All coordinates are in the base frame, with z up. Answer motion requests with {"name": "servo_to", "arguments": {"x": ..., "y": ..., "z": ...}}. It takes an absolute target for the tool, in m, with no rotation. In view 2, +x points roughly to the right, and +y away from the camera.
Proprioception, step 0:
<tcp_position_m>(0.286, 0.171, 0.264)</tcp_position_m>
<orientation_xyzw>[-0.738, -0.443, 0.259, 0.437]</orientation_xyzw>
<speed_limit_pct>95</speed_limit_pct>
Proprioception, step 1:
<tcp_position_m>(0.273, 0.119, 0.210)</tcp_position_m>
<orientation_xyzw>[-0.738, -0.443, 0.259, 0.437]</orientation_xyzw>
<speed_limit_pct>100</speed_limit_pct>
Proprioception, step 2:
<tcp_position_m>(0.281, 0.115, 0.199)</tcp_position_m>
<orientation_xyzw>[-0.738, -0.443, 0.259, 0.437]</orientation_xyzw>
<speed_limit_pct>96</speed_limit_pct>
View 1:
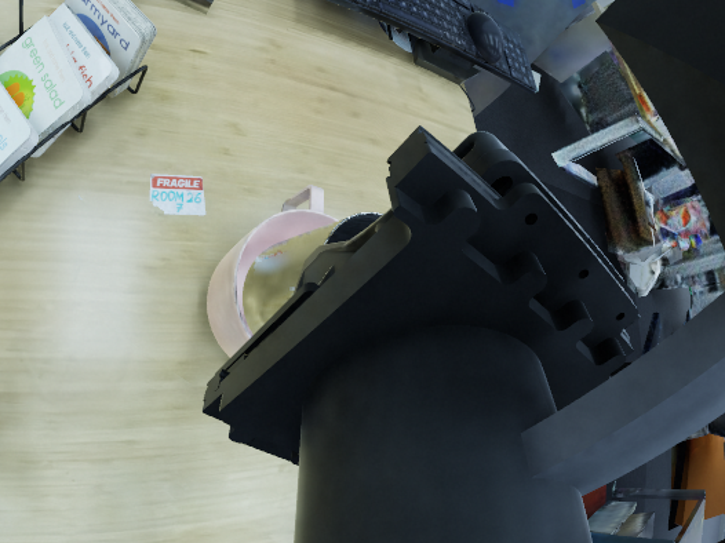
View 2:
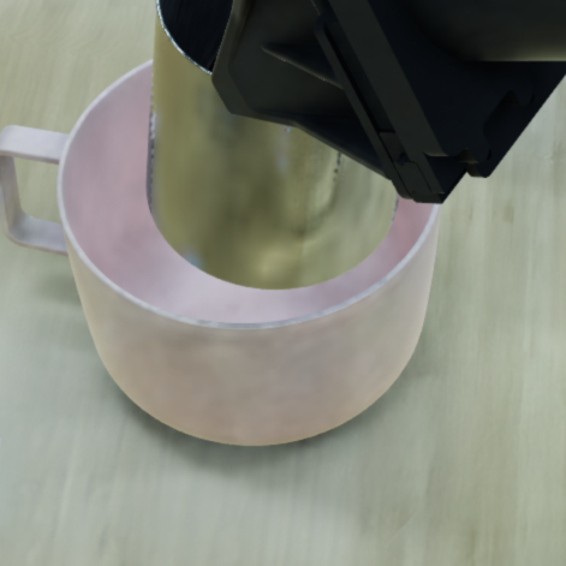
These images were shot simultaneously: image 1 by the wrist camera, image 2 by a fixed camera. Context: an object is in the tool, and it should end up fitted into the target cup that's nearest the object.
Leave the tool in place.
{"name": "servo_to", "arguments": {"x": 0.281, "y": 0.115, "z": 0.199}}
